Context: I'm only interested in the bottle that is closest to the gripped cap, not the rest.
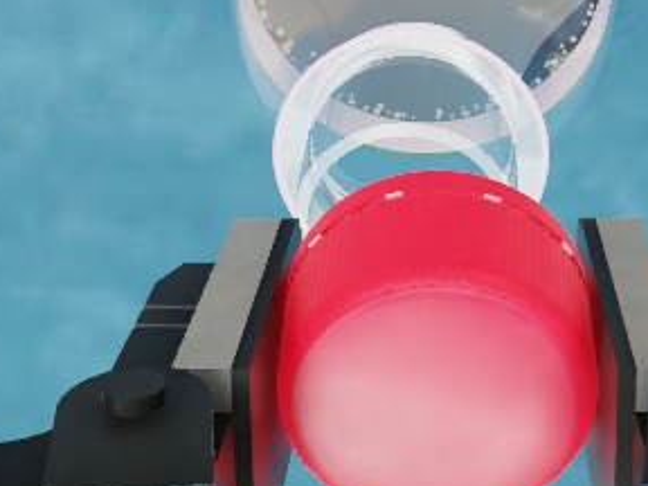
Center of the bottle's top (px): (406, 225)
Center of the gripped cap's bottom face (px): (437, 298)
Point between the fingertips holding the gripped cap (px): (438, 326)
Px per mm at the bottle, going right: 9.2
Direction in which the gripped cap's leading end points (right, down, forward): [-0.01, -0.40, 0.92]
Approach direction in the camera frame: [0.01, -0.33, 0.94]
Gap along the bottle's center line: 11.2 mm
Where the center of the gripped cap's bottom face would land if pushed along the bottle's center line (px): (439, 243)
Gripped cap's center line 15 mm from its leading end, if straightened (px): (434, 386)
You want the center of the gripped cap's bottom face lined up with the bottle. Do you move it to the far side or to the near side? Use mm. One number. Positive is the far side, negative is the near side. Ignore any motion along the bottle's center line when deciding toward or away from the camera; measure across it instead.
-1.9
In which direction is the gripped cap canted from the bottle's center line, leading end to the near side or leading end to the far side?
Near side
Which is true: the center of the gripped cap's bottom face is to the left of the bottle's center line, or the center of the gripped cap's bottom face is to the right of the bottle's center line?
Right
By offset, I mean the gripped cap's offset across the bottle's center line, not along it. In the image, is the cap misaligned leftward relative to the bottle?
No
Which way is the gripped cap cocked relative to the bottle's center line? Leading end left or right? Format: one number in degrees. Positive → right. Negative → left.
-1
